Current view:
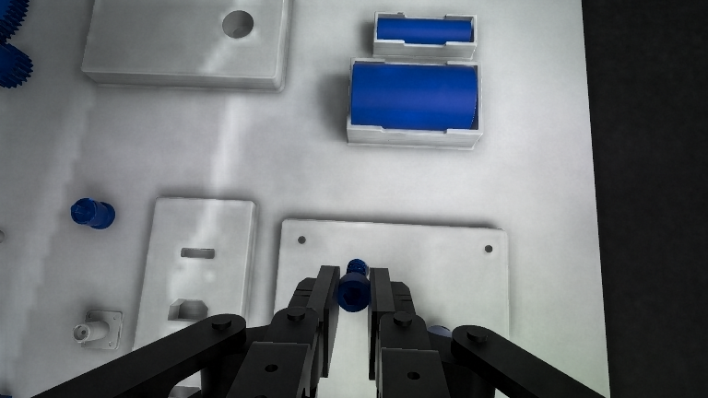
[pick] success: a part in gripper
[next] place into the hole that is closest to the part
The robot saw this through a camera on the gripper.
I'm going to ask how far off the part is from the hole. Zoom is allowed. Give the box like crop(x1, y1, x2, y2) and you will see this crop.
crop(320, 210, 420, 310)
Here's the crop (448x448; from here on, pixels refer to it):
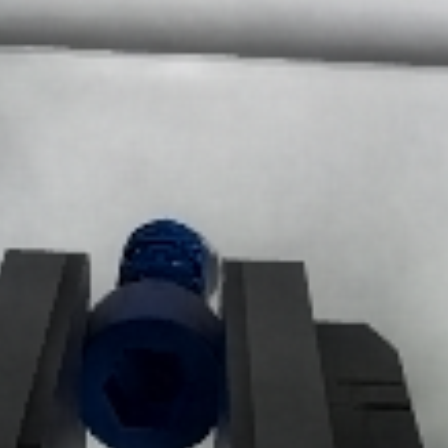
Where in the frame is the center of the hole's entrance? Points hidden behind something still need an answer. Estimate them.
(177, 270)
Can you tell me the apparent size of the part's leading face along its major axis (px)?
85
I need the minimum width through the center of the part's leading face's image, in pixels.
80
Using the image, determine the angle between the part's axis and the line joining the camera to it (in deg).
22
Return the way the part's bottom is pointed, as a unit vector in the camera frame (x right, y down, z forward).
[0.05, -0.21, 0.98]
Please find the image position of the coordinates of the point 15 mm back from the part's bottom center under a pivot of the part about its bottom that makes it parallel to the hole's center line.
(161, 250)
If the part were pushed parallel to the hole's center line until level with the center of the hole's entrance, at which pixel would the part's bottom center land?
(168, 269)
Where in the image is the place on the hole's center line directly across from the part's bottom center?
(174, 259)
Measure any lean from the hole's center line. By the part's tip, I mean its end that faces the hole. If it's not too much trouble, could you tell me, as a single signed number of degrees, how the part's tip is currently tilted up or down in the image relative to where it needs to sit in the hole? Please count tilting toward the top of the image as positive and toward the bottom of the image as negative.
+24°
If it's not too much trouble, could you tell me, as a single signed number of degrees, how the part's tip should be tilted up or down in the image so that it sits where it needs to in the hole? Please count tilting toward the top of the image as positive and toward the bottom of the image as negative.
-24°
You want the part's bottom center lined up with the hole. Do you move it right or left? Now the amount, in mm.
1 mm right
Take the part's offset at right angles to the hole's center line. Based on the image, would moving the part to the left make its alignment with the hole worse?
Yes
